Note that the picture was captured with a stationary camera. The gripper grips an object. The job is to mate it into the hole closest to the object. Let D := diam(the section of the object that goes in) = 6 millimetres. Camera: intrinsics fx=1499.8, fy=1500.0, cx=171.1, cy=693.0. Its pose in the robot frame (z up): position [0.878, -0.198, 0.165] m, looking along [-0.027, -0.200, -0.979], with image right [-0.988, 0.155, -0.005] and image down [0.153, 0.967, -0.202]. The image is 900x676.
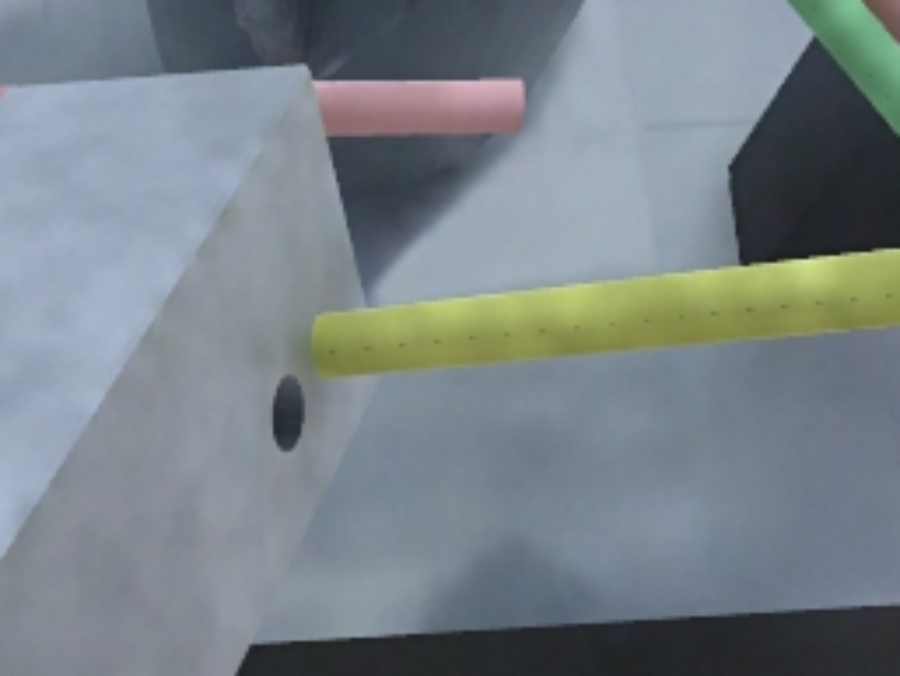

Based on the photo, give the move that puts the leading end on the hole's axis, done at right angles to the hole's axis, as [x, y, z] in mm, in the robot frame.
[2.7, 6.4, -0.1]
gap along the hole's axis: 1.9 mm
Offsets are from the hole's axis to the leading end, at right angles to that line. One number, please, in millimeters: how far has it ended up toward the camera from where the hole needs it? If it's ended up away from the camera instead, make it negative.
-3.0 mm
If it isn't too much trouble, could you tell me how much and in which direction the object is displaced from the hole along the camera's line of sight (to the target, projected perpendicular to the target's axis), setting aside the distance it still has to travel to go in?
3.0 mm away from the camera
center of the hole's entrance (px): (288, 413)
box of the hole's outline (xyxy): [272, 374, 304, 452]
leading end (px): (323, 346)
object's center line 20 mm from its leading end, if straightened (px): (533, 350)
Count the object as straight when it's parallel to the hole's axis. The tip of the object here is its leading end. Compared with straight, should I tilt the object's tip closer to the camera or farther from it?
Farther from the camera.
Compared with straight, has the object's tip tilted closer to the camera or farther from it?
Closer to the camera.
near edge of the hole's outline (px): (271, 414)
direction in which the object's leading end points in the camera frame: [-0.89, -0.01, 0.46]
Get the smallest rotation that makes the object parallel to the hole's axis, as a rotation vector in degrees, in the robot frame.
[-3, 0, -6]
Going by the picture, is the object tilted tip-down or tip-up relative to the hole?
tip-down
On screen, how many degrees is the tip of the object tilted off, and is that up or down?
6°, down
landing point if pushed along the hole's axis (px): (304, 346)
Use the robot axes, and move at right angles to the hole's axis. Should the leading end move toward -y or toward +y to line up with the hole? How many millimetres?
6.4 mm +y
